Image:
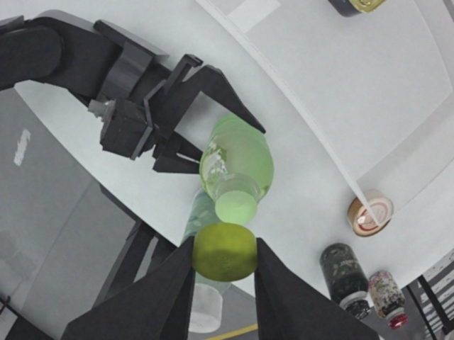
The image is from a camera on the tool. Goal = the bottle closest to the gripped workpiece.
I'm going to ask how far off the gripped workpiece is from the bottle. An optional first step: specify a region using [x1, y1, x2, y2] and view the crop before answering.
[170, 160, 290, 280]
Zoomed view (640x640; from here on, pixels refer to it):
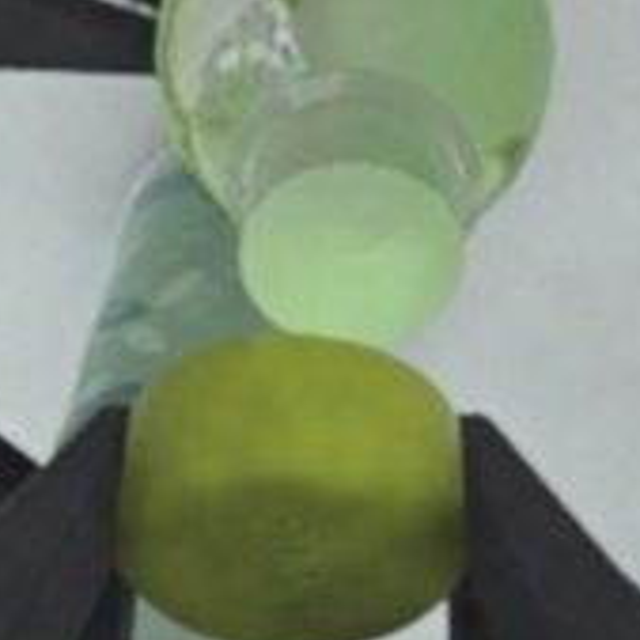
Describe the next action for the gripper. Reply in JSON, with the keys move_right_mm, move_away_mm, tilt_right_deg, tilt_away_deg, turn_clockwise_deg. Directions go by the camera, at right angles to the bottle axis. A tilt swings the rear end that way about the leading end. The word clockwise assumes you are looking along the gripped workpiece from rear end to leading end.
{"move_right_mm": 5.2, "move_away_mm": 1.5, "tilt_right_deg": -1, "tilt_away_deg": -7, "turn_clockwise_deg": 0}
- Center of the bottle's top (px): (353, 260)
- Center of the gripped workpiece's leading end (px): (294, 448)
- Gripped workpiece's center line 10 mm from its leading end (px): (290, 538)
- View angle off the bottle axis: 35°
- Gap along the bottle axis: 3.25 cm
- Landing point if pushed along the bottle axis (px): (307, 248)
